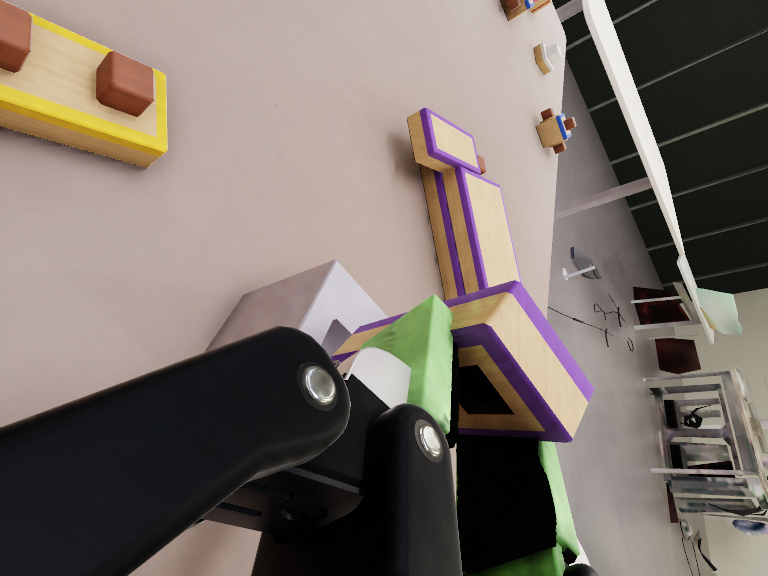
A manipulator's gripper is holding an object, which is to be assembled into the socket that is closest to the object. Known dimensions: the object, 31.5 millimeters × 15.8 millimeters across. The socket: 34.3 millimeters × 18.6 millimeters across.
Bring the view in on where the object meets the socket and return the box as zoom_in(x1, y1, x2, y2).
zoom_in(260, 110, 670, 520)
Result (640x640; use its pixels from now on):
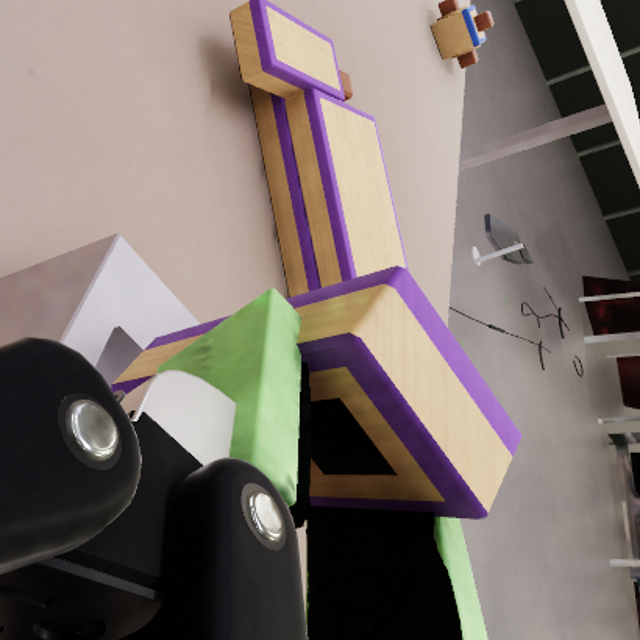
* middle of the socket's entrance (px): (151, 408)
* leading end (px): (179, 419)
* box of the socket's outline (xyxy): [80, 322, 210, 491]
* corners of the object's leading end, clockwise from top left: (156, 335), (246, 448), (204, 505), (105, 388)
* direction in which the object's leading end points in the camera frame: [-0.56, 0.22, 0.80]
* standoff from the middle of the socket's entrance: 0.75 cm
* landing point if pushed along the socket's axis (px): (152, 423)
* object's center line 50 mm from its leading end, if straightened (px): (418, 386)

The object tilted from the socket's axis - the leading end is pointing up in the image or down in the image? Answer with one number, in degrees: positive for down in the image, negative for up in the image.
-0.7

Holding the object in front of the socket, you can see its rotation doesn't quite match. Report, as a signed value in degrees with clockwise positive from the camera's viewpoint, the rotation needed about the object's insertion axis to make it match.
-13.3 degrees

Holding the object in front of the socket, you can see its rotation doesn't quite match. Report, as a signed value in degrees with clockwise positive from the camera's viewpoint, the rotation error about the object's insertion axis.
+13.3 degrees

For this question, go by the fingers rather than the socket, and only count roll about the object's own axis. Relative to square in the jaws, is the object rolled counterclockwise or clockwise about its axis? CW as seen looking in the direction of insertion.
clockwise

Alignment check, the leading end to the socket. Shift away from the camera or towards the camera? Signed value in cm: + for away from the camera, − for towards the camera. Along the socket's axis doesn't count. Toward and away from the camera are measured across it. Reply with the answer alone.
0.03

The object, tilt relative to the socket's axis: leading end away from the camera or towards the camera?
away
